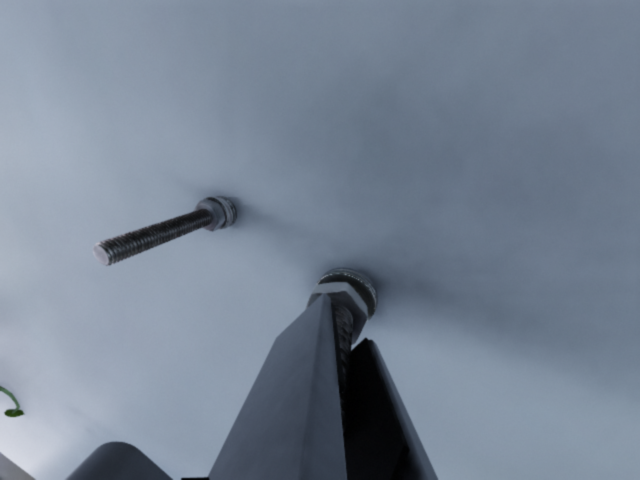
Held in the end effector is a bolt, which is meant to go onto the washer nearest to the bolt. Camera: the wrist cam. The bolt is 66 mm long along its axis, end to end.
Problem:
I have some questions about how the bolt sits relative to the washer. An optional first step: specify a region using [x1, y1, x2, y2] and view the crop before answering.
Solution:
[270, 210, 420, 360]
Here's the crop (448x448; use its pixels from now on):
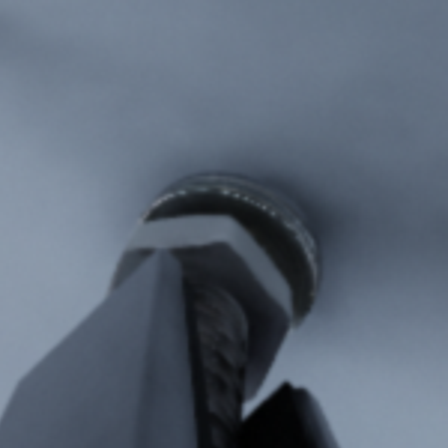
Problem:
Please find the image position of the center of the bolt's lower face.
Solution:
(196, 292)
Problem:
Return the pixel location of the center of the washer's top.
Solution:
(218, 272)
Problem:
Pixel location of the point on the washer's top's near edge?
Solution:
(251, 196)
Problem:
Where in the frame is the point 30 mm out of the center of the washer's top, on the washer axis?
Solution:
(173, 382)
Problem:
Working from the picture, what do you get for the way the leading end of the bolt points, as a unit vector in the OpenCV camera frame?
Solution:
[0.16, -0.24, 0.96]
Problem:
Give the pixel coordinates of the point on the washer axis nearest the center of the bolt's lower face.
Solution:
(207, 300)
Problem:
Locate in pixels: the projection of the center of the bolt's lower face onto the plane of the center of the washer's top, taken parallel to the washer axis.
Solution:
(208, 264)
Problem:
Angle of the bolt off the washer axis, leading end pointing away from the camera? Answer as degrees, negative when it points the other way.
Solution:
9.8
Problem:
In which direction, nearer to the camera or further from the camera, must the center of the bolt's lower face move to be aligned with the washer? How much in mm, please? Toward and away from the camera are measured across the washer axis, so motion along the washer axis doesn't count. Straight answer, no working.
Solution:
0.5 mm further
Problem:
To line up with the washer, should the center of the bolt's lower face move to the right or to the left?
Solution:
Right
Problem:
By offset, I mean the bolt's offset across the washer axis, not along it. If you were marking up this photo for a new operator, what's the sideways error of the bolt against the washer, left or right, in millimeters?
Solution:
Left, 2.3 mm
